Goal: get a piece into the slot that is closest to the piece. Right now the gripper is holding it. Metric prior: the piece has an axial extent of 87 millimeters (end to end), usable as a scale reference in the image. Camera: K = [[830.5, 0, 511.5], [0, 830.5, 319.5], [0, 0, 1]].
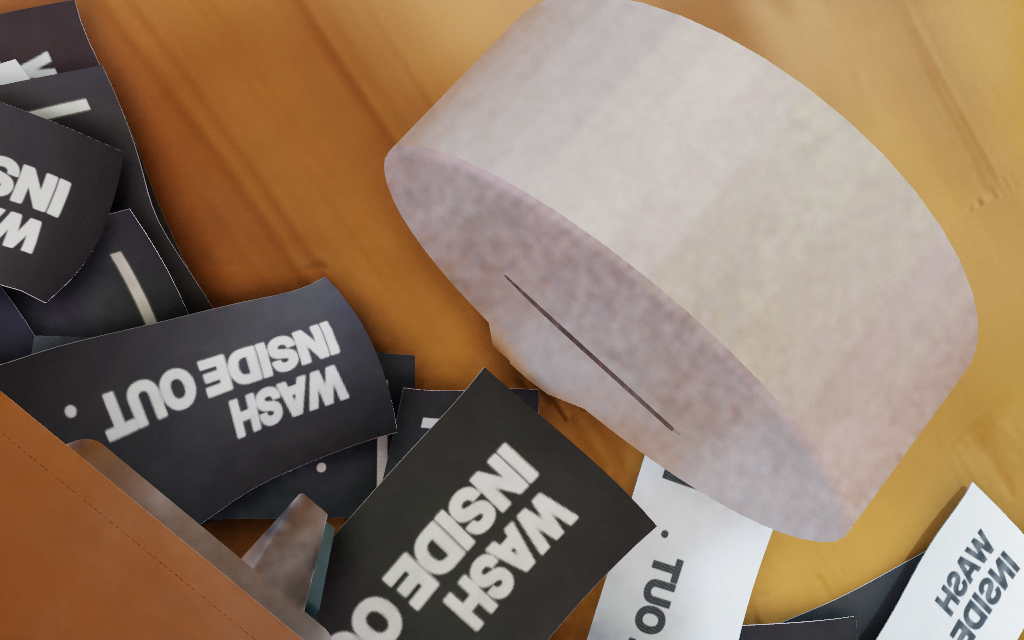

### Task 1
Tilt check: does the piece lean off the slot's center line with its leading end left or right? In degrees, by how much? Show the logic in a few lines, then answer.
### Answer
Leading end at [573, 442]
30 mm back along its center line: [454, 580]
If it were straight, that would be at [456, 584]
The difference has a component of 3.5 px left
At about 6.17 px/mm, that's 3.5 / 6.17 = 0.6 mm
Its rear end leans asin(0.6 / 30) = 1° that way, so its leading end points right
So: Right, 1°

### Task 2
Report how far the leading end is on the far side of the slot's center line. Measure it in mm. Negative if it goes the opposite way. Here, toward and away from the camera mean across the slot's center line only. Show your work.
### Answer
Leading end at [573, 442], slot at [592, 356]
Gap along the axis ≈ 13.1 mm
Pushed straight in, it lands at [621, 384]
Its miss has a component of 2.7 px farther from the camera
Scale that way ≈ 1.26 px/mm
Offset = 2.7 / 1.26 = 2.1 mm
So: +2.1

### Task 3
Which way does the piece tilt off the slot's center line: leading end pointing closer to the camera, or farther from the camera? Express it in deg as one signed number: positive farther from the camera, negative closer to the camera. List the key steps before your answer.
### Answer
If it were straight, the piece would be seen about 83° from end-on
It's seen about 87° from end-on
Its rear end leans 87 - 83 = 4° farther from the camera, so its leading end points closer to the camera
So: -4

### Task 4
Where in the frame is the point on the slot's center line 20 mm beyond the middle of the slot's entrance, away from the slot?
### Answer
[516, 446]

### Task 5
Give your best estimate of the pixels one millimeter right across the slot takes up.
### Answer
5.9

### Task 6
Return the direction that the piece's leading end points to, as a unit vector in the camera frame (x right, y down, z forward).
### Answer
[0.66, -0.74, 0.12]
